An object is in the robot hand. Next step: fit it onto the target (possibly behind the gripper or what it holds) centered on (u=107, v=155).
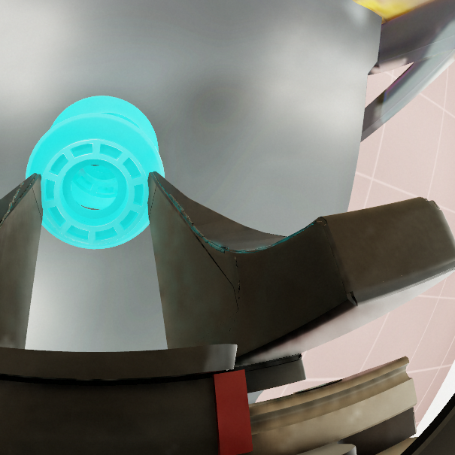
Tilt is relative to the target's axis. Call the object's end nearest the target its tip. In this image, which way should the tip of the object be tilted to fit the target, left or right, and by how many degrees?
Left, 5 degrees

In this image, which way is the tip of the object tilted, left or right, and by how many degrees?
Right, 5 degrees

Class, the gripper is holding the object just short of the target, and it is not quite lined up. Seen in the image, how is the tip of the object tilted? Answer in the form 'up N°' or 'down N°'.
up 2°

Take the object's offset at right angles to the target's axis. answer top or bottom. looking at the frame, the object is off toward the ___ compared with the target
bottom

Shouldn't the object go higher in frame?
Yes

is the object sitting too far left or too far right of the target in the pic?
too far left
